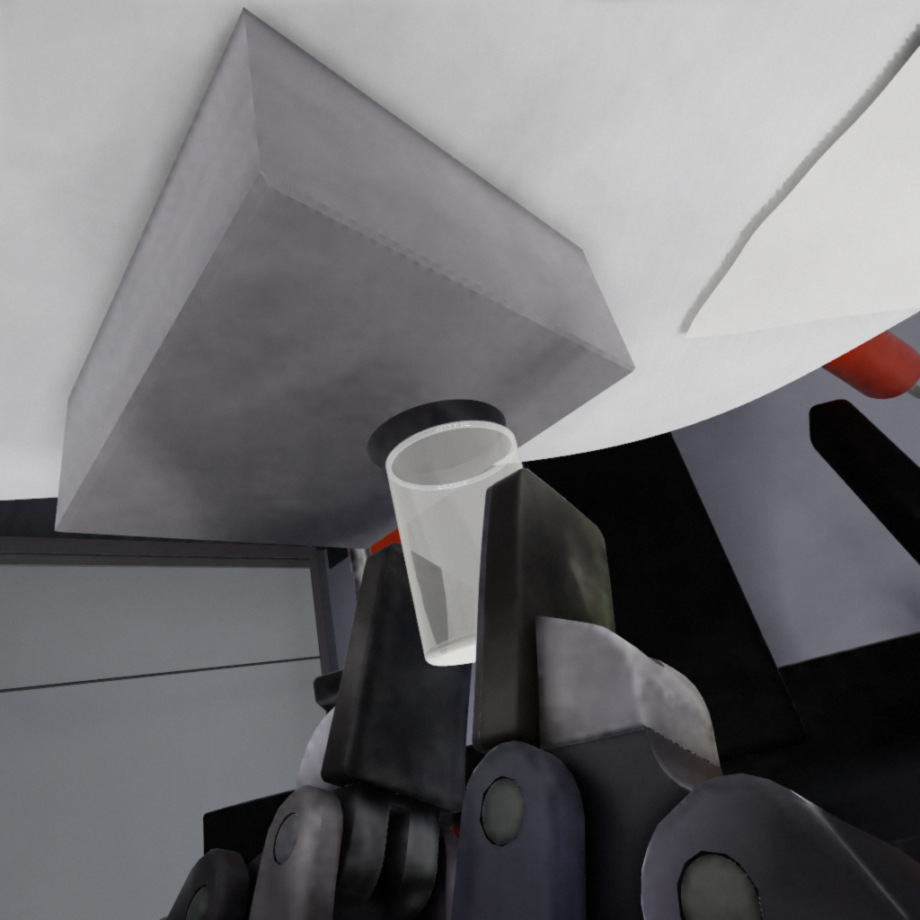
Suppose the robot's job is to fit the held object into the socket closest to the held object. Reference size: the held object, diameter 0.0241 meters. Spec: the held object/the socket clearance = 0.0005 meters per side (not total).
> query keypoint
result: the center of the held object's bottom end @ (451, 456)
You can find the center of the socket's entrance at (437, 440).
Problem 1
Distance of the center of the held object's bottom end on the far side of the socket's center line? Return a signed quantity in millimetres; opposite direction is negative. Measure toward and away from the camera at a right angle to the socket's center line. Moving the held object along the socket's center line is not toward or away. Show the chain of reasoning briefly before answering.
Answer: Leading end at (451, 456), socket at (437, 440)
Gap along the axis ≈ 2.1 mm
Pushed straight in, it lands at (449, 446)
Its miss has a component of 8.9 px to the far side
Scale that way ≈ 2.6 px/mm
Offset = 8.9 / 2.6 = 3.4 mm
=> +3.4
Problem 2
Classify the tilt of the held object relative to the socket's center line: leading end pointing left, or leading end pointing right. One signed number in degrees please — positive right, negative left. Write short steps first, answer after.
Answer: Leading end at (451, 456)
20 mm back along its center line: (475, 561)
If it were straight, that would be at (477, 561)
The difference has a component of 1.9 px left
At about 6.03 px/mm, that's 1.9 / 6.03 = 0.3 mm
Its rear end leans asin(0.3 / 20) = 1° that way, so its leading end points right
=> +1
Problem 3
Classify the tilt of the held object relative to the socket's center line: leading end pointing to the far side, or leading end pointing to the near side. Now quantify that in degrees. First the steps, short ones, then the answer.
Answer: Leading end at (451, 456)
20 mm back along its center line: (475, 561)
If it were straight, that would be at (477, 561)
The difference has a component of 0.5 px to the near side
At about 1.64 px/mm, that's 0.5 / 1.64 = 0.3 mm
Its rear end leans asin(0.3 / 20) = 1° that way, so its leading end points to the far side
=> 1° to the far side
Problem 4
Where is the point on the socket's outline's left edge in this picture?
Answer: (368, 456)
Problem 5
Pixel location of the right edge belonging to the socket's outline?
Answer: (506, 423)
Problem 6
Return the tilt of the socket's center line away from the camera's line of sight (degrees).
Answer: 62
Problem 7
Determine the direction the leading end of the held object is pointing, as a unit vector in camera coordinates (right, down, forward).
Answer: [-0.21, -0.87, 0.45]
